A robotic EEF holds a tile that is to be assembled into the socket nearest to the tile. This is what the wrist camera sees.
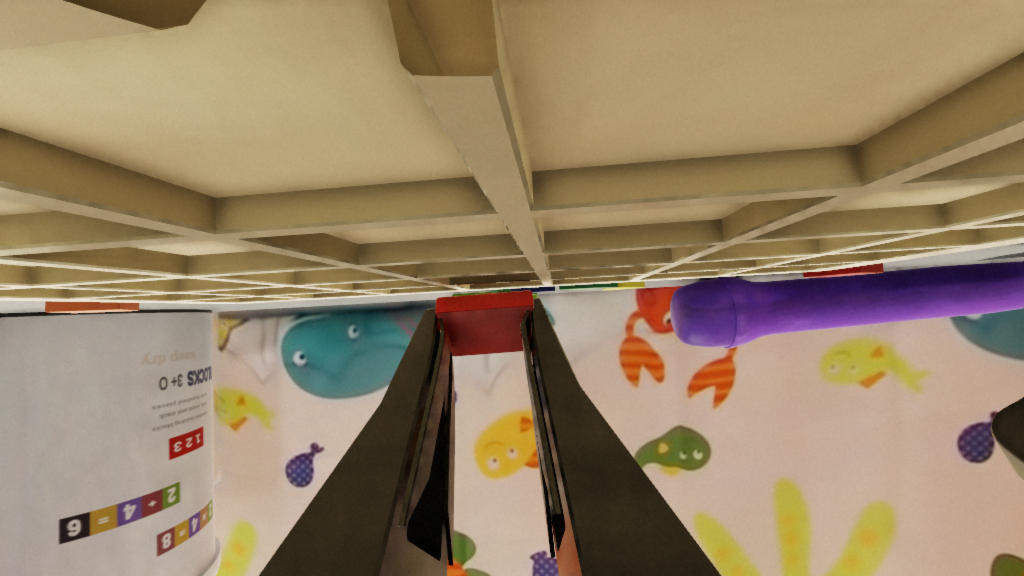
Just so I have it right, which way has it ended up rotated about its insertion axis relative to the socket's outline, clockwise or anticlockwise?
Clockwise
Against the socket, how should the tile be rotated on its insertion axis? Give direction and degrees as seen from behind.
Anticlockwise 4°
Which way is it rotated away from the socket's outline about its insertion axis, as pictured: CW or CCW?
CW
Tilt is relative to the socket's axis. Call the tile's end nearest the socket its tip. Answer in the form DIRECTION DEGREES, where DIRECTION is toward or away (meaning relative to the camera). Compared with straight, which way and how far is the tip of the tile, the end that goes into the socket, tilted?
away 32
